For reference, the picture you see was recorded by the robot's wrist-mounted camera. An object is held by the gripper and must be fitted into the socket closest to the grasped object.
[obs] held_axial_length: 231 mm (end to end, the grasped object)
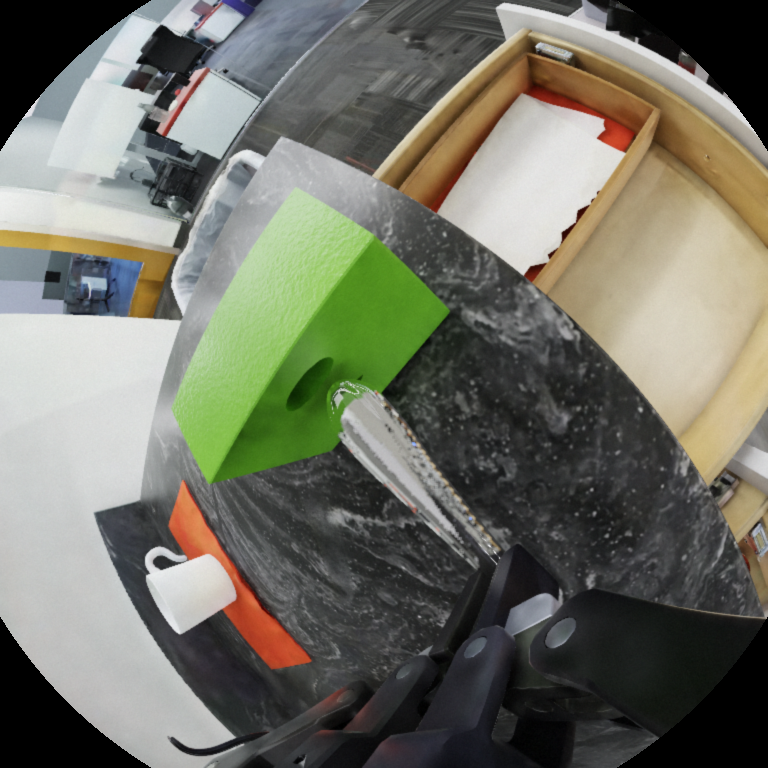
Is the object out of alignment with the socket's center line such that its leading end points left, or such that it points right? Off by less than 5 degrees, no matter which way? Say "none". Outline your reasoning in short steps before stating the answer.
Leading end at (333, 385)
50 mm back along its center line: (433, 496)
If it were straight, that would be at (434, 495)
The difference has a component of 0.8 px left
At about 3.24 px/mm, that's 0.8 / 3.24 = 0.2 mm
Its back end leans asin(0.2 / 50) = 0° that way
Answer: none

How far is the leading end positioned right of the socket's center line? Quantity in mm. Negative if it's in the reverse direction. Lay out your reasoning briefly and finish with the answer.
Leading end at (333, 385), socket at (309, 385)
Gap along the axis ≈ 2.8 mm
Pushed straight in, it lands at (328, 380)
Its miss has a component of 18.2 px right
Scale that way ≈ 2.92 px/mm
Offset = 18.2 / 2.92 = 6.2 mm
Answer: 6.2

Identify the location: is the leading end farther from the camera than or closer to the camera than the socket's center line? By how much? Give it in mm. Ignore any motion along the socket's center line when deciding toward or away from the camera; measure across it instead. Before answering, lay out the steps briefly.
Leading end at (333, 385), socket at (309, 385)
Gap along the axis ≈ 2.8 mm
Pushed straight in, it lands at (328, 380)
Its miss has a component of 8.9 px farther from the camera
Scale that way ≈ 1.32 px/mm
Offset = 8.9 / 1.32 = 6.7 mm
Answer: 6.7 mm farther
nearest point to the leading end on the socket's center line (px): (313, 391)
